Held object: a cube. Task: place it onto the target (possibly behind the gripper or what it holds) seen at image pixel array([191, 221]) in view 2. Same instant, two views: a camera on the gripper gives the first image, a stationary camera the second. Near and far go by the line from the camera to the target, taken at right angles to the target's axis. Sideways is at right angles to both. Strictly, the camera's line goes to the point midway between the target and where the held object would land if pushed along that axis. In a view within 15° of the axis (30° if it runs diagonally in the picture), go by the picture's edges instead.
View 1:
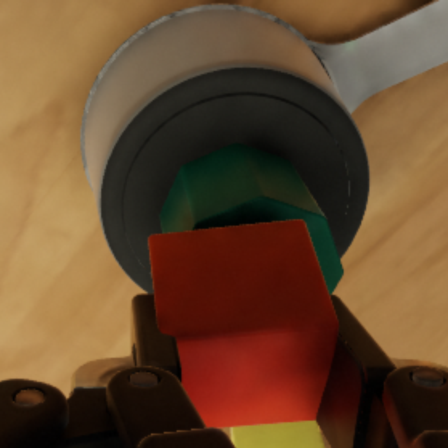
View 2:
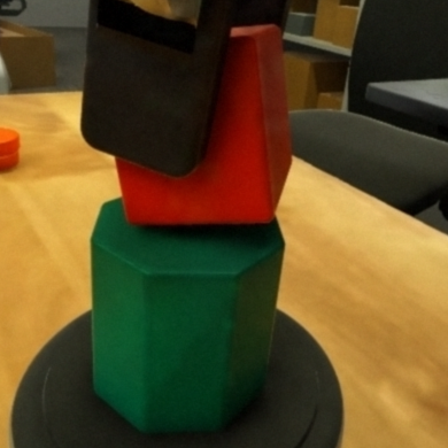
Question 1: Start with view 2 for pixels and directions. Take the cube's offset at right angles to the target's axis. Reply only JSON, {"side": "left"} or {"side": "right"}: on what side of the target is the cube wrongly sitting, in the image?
{"side": "right"}
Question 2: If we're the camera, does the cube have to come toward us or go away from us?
toward us
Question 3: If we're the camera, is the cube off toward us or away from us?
away from us
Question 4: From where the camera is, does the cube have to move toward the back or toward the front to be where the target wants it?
front
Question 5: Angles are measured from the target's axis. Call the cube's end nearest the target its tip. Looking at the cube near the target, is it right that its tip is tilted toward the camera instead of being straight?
Yes
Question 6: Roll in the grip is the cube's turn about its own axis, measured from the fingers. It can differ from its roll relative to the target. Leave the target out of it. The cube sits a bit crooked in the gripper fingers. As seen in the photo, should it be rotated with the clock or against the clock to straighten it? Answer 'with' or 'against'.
with
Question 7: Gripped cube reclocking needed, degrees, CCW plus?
-7.3°
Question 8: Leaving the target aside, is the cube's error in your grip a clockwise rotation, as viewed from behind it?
No
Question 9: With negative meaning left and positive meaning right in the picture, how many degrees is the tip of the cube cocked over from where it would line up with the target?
11.5°
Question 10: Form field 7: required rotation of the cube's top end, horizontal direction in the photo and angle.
Right, 11.5°
